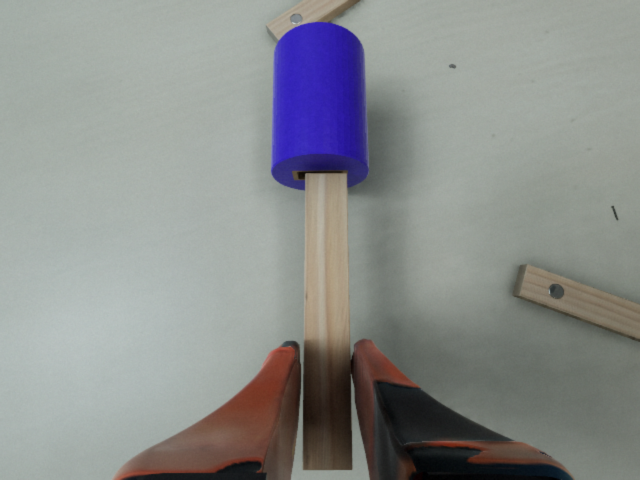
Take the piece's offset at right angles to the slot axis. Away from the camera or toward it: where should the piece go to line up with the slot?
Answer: Away from it
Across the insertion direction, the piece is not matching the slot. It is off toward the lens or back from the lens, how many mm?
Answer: Toward the lens, 6.4 mm.
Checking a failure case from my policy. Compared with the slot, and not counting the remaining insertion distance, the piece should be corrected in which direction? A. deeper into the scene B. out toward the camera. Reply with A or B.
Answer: A
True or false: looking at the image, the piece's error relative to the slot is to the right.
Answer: True
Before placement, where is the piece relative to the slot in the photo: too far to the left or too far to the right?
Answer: It's too far to the right.
